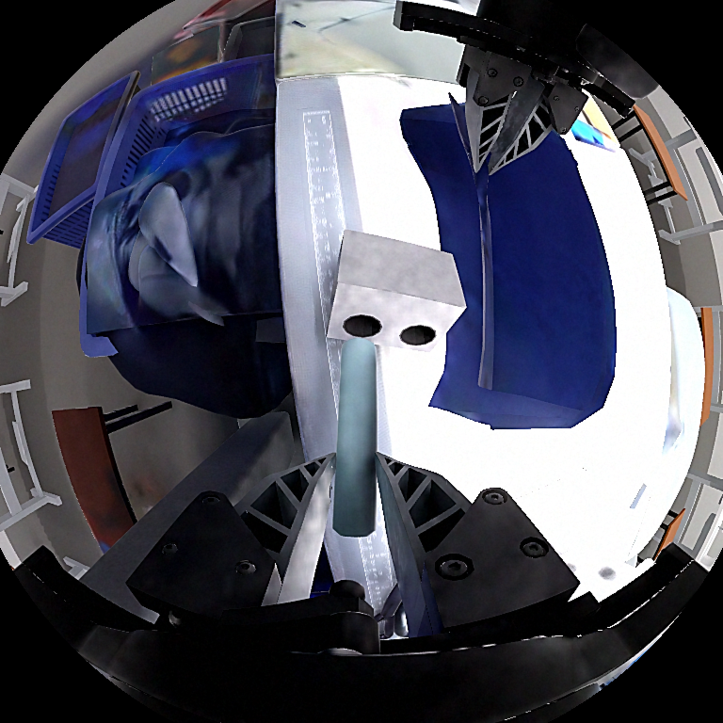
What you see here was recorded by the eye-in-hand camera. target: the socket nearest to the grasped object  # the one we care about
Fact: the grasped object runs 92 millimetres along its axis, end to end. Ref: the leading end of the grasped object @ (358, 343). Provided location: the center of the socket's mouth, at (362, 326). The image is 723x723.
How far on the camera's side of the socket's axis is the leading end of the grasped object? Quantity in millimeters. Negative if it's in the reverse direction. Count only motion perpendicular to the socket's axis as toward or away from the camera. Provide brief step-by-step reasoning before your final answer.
Leading end at (358, 343), socket at (362, 326)
Gap along the axis ≈ 12.2 mm
Pushed straight in, it lands at (359, 324)
Its miss has a component of 1.7 px closer to the camera
Scale that way ≈ 1.09 px/mm
Offset = 1.7 / 1.09 = 1.6 mm
Answer: 1.6
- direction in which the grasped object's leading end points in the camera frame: [0.02, -0.87, 0.50]
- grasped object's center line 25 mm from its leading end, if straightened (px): (356, 388)
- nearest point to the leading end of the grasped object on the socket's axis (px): (361, 345)
